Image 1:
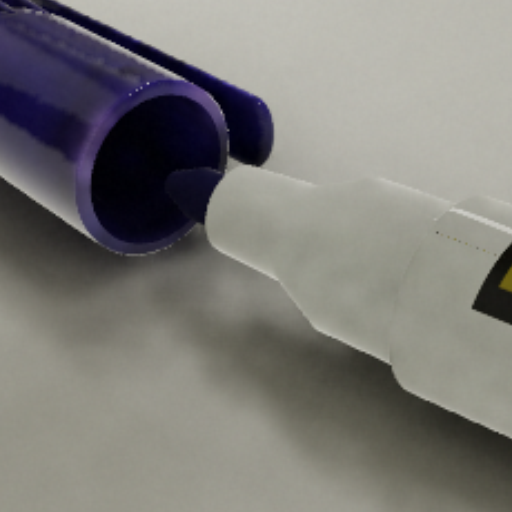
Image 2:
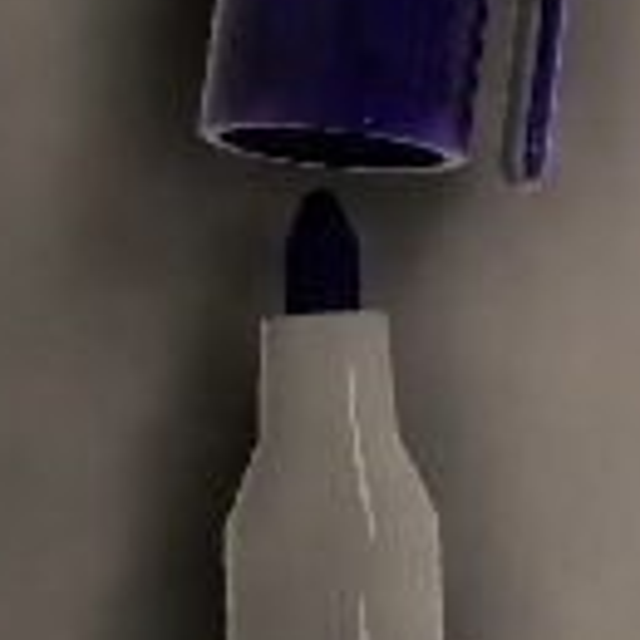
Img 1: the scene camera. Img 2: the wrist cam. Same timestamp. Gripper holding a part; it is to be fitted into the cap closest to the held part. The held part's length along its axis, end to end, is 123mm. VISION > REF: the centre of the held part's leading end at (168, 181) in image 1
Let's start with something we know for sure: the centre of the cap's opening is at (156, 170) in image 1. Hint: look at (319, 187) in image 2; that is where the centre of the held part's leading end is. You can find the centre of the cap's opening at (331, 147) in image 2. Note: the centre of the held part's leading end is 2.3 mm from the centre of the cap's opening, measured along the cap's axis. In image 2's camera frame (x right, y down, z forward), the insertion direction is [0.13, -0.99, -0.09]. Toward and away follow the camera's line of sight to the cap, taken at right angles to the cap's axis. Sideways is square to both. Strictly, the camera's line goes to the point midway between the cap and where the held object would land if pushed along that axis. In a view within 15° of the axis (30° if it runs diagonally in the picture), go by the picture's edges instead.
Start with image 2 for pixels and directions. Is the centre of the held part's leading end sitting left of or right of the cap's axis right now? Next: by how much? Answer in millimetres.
0.4 mm left
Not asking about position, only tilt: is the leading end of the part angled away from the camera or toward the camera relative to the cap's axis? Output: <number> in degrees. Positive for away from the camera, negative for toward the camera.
-2
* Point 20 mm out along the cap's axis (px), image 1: (309, 259)
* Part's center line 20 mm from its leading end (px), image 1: (360, 258)
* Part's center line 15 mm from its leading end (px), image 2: (328, 445)
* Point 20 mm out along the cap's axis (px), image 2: (282, 489)
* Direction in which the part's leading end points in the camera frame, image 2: [-0.05, -0.99, -0.10]
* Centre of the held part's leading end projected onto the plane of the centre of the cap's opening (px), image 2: (324, 147)
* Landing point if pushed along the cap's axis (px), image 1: (152, 171)
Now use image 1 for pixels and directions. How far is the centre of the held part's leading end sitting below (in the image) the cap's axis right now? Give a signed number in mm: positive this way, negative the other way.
0.3
